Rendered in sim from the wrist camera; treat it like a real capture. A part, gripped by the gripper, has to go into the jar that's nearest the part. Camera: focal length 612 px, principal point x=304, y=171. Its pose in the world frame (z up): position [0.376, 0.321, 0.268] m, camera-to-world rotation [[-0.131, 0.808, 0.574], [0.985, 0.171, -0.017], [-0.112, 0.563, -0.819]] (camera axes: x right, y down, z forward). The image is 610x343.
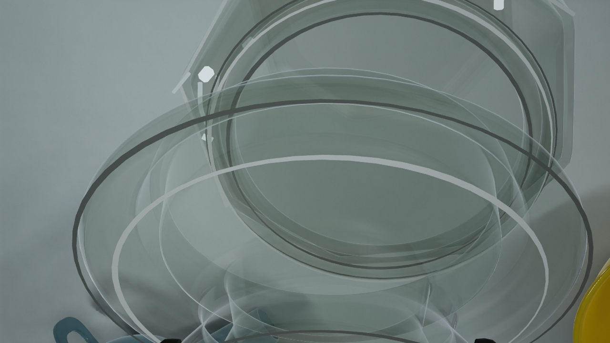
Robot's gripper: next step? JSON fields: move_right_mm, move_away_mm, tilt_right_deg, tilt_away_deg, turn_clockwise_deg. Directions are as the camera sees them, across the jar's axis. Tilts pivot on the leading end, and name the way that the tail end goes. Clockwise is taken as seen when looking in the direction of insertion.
{"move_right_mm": 10.5, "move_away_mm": 10.5, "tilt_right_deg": -4, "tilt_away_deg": -12, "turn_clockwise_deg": 0}
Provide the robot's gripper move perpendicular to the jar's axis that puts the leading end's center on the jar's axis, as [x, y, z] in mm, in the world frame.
[9.2, 11.7, 0.0]
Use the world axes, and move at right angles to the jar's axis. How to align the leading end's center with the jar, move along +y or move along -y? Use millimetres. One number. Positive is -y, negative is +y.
-12
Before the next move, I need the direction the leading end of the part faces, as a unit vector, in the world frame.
[-0.20, -0.10, -0.97]
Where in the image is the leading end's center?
x=328, y=205
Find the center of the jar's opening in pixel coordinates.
x=376, y=159
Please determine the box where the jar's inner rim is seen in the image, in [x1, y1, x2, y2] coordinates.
[230, 16, 530, 267]
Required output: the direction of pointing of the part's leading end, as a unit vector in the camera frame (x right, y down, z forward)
[0.04, -0.73, 0.68]
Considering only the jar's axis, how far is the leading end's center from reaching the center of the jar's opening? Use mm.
36 mm
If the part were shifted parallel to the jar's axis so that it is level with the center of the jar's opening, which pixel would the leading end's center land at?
x=339, y=123
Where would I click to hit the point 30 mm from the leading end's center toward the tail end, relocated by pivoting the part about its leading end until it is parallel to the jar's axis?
x=315, y=308
